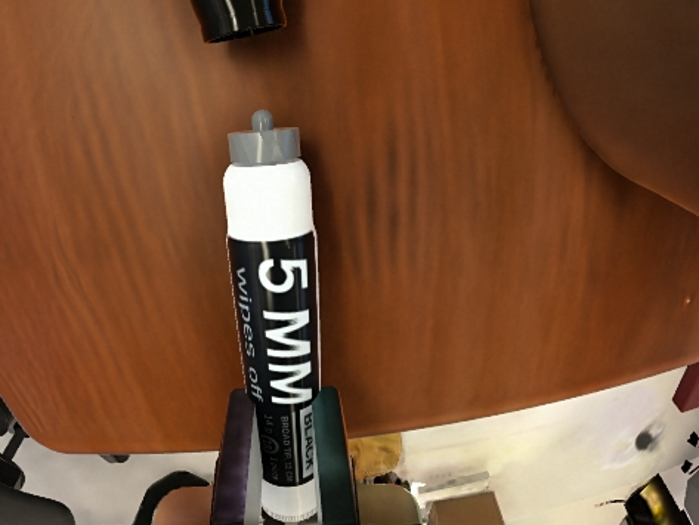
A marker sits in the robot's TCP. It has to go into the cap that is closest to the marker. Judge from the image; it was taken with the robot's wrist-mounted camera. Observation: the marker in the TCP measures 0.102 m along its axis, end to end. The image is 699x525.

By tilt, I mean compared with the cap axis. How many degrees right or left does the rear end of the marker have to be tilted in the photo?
8.1° right.
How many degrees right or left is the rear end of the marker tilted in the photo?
8.1° left.
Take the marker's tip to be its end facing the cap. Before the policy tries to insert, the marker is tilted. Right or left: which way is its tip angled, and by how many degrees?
Right, 8.1 degrees
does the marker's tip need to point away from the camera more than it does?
no
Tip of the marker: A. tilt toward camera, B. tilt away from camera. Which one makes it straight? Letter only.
A
